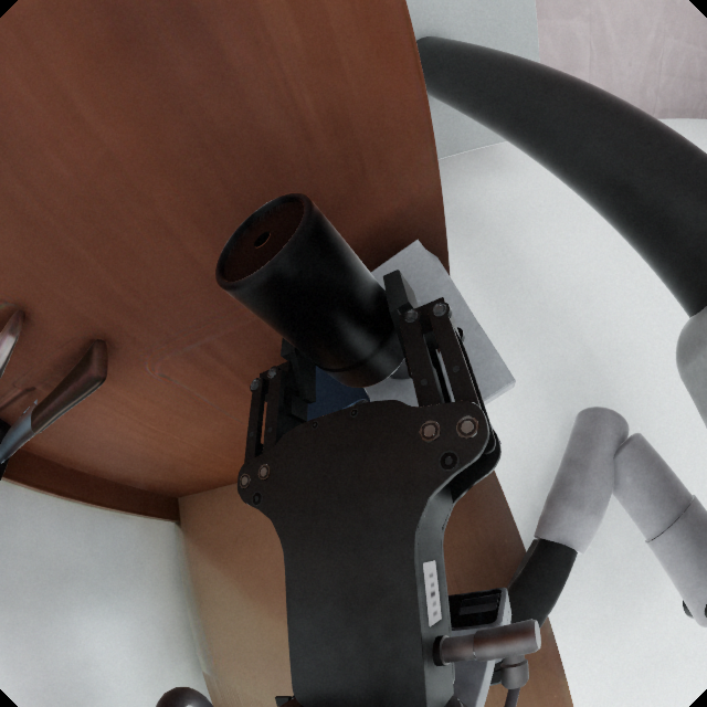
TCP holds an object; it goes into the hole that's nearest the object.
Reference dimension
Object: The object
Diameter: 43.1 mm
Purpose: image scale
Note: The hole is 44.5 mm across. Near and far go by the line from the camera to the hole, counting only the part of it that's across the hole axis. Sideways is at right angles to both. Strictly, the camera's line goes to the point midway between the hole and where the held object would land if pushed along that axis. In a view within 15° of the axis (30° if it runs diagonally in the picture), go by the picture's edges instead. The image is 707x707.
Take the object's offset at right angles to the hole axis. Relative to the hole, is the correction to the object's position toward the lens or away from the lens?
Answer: Toward the lens
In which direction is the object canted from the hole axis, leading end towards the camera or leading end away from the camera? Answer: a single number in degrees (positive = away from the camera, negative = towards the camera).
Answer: -13
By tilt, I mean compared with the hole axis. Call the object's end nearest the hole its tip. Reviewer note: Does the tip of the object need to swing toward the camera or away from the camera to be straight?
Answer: The tip needs to swing 13° away from the camera.
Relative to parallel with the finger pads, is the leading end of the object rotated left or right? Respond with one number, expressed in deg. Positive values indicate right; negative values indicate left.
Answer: -1
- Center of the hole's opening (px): (401, 337)
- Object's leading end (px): (367, 344)
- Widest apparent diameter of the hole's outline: 83 px
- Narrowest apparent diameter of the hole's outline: 77 px
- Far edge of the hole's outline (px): (369, 319)
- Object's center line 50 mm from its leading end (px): (303, 280)
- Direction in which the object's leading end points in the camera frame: [0.48, 0.43, 0.76]
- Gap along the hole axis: 27 mm
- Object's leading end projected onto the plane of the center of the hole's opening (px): (387, 354)
